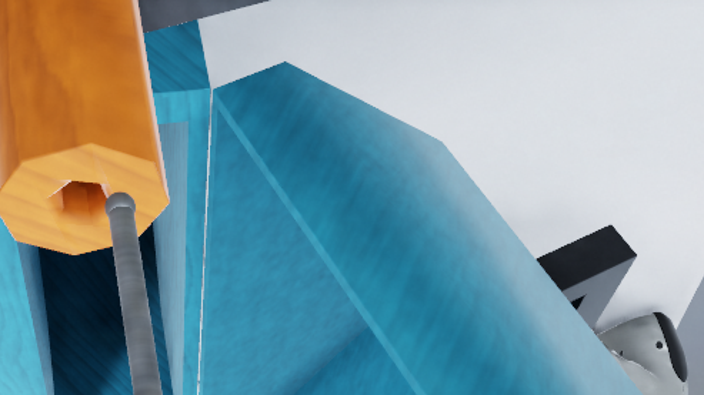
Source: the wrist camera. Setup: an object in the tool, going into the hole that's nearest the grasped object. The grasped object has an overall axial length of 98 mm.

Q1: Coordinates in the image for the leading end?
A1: [118, 195]

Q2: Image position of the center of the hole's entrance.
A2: [82, 204]

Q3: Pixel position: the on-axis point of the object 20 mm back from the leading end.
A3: [140, 342]

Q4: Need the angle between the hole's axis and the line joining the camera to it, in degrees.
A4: 52 degrees

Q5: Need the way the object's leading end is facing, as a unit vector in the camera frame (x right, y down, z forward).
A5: [-0.15, -0.88, 0.45]

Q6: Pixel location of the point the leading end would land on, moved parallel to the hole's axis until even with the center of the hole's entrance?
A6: [107, 116]

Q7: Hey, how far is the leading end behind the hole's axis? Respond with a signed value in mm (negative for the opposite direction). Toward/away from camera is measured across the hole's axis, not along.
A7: -16.3

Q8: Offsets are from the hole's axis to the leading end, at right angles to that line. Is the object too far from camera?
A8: No

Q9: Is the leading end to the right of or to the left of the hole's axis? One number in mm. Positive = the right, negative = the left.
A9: +4.5

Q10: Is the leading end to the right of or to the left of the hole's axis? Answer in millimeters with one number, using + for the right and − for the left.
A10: +4.5
